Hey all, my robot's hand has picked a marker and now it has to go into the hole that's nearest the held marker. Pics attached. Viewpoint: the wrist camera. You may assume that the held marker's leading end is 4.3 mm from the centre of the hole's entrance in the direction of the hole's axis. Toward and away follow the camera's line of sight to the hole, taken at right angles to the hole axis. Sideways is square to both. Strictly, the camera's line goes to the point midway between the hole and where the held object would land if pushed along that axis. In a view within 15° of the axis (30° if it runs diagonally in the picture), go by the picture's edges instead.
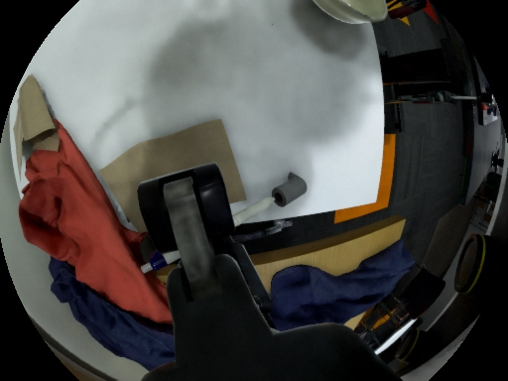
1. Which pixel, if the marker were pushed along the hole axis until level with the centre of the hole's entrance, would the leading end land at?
[276, 196]
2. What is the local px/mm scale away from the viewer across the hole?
0.6
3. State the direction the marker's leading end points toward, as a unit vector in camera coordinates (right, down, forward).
[0.74, -0.36, 0.57]
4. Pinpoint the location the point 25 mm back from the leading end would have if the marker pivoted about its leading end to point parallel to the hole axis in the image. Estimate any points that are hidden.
[255, 208]
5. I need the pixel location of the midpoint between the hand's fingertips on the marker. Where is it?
[208, 226]
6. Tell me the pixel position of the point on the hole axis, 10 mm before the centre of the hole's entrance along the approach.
[271, 201]
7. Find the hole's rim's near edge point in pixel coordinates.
[281, 196]
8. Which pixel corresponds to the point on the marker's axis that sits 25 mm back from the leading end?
[256, 208]
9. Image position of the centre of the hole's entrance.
[278, 197]
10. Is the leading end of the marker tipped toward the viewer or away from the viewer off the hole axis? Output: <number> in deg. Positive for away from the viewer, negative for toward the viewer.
4
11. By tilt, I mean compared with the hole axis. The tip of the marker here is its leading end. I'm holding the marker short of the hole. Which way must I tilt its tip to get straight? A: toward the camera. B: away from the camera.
A
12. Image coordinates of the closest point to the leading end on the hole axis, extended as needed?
[275, 199]
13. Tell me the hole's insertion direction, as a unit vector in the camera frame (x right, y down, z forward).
[0.77, -0.37, 0.52]
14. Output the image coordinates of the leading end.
[274, 198]
